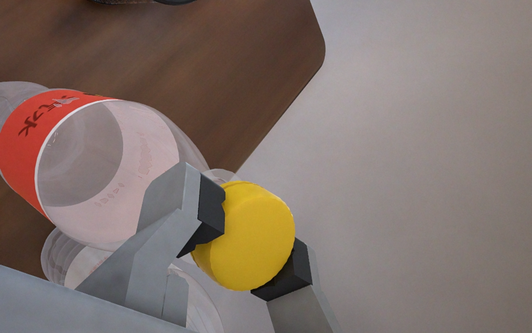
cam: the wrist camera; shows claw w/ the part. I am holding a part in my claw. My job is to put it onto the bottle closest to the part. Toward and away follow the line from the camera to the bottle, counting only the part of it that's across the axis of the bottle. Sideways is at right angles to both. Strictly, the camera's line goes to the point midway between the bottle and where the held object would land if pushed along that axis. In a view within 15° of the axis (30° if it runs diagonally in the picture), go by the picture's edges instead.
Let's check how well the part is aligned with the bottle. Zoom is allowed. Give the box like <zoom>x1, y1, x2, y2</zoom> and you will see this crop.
<zoom>130, 100, 320, 290</zoom>
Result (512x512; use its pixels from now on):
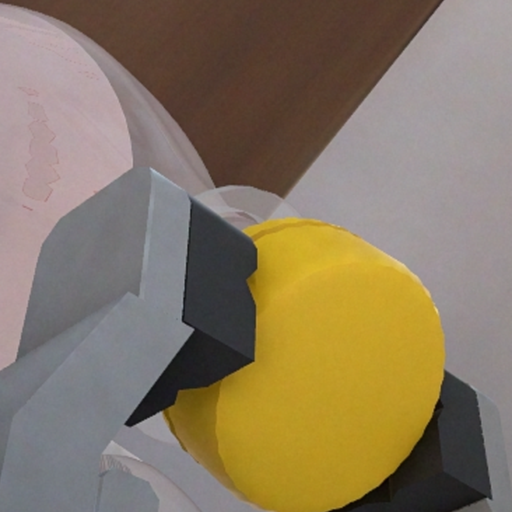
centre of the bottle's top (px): (228, 321)
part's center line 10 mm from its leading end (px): (318, 376)
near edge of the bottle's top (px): (132, 275)
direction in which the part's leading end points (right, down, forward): [-0.55, -0.24, 0.80]
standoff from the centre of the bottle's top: 9 mm
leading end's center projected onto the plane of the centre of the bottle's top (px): (228, 321)
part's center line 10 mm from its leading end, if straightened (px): (334, 370)
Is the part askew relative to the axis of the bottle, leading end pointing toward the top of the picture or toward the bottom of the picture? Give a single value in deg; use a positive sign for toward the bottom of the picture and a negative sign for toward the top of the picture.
-7
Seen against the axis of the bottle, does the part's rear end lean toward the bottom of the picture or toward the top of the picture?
down
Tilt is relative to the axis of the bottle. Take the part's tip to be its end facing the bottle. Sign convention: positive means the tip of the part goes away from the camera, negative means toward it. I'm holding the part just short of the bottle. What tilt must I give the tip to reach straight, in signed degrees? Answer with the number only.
-10
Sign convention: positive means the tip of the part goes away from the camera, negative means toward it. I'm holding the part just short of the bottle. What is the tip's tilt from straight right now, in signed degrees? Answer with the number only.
10
